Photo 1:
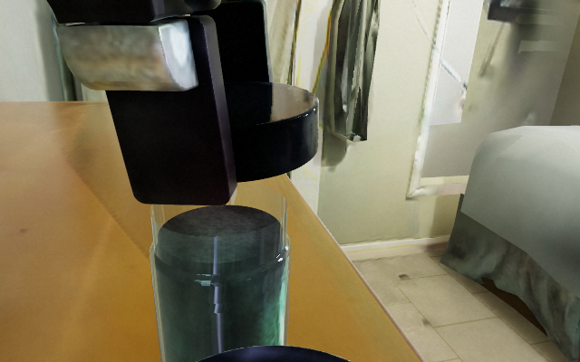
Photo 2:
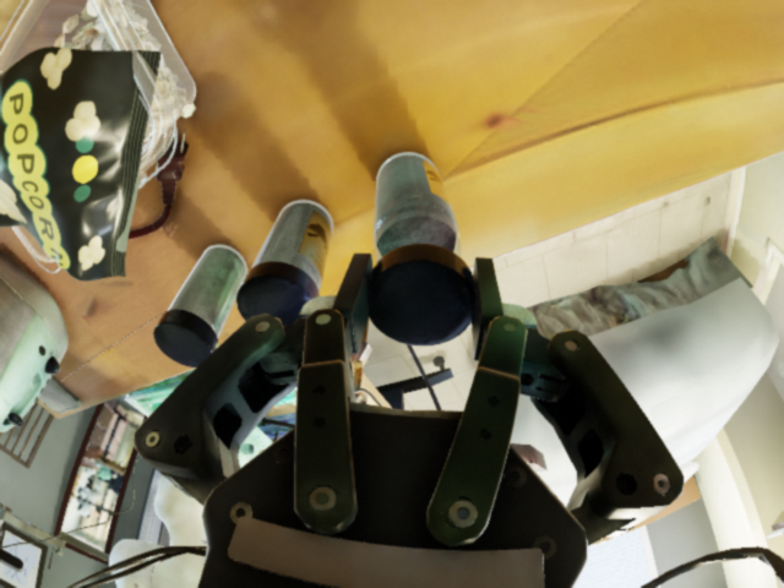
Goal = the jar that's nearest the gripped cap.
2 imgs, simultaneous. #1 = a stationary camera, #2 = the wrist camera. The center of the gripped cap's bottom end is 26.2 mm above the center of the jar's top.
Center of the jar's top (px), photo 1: x=221, y=229
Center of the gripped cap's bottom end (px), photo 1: x=237, y=146
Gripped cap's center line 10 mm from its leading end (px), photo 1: x=234, y=111
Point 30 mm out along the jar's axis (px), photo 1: x=218, y=131
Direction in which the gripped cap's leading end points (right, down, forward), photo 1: [0.02, 0.89, 0.46]
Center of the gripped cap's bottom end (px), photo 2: x=421, y=288
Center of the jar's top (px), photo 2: x=417, y=244
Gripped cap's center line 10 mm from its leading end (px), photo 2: x=420, y=304
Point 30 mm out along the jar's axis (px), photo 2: x=422, y=284
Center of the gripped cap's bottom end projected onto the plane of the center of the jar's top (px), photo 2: x=417, y=253
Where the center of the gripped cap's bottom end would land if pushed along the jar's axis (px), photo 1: x=238, y=231
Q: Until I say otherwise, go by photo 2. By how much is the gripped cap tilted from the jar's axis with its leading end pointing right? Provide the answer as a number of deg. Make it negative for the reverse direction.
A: 6.7
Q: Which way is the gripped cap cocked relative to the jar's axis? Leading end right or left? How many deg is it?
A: Right, 6.7°
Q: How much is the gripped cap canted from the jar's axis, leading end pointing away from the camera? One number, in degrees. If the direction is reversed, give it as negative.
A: 2.5
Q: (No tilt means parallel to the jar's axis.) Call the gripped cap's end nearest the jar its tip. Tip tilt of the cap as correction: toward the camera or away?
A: As correction, the tip should be tilted 2.5° toward the camera.
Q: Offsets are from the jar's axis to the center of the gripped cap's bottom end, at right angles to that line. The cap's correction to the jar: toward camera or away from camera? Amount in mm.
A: Toward camera, 5 mm.
